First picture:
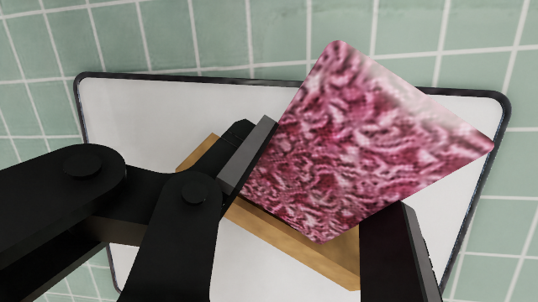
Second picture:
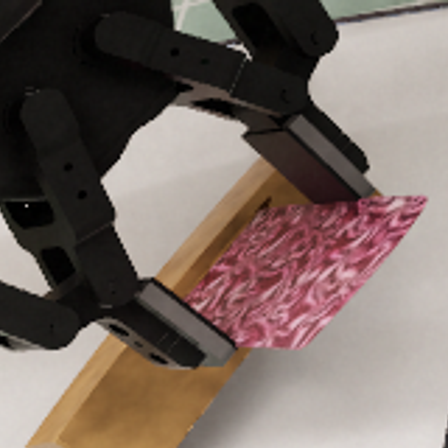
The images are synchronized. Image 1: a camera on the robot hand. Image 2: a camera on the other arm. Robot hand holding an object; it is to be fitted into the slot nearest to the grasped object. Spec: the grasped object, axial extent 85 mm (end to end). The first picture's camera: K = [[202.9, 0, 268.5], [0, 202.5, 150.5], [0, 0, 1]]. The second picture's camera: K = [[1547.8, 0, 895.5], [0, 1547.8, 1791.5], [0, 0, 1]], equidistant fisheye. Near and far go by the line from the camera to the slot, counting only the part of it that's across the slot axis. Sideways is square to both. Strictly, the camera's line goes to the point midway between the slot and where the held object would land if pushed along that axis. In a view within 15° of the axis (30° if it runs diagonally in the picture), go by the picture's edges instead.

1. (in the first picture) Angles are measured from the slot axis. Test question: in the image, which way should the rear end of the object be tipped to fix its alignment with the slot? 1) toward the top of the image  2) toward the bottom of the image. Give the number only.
2
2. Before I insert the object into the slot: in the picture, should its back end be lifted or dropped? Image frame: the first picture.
Dropped
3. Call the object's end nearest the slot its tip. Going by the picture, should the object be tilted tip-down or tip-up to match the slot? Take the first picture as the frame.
tip-up
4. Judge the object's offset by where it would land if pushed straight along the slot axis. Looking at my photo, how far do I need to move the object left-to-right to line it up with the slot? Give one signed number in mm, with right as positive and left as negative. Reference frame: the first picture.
-4.7 mm
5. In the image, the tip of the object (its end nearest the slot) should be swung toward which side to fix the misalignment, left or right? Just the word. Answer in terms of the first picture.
right
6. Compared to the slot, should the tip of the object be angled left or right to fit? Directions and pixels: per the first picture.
Right.
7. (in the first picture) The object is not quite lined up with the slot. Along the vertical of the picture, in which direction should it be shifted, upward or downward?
Upward
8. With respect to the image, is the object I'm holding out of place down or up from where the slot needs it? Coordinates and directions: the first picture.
down
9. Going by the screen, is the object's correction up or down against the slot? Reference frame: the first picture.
The correction is up on the screen.
